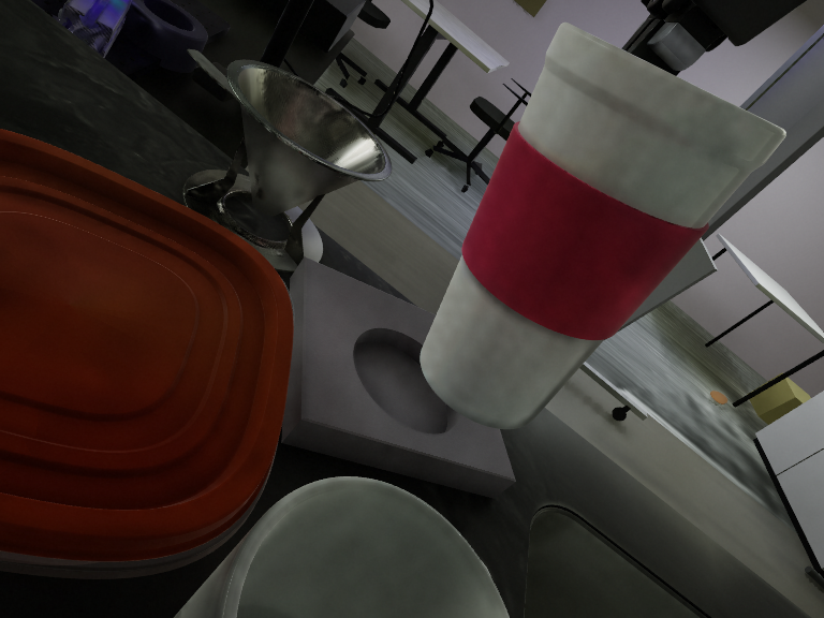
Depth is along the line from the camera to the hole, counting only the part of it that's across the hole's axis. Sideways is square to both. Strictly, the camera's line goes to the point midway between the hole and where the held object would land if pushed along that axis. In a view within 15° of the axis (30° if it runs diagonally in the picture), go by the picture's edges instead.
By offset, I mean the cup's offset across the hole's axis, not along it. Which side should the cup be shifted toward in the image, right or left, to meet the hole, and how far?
Left, 27.4 mm

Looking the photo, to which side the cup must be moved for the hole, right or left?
Left

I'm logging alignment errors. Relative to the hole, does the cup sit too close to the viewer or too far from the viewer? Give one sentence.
It sits too close to the viewer.

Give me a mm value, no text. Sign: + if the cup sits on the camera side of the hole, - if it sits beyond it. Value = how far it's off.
9.4

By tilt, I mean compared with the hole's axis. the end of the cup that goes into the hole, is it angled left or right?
right

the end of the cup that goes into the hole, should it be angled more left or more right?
left
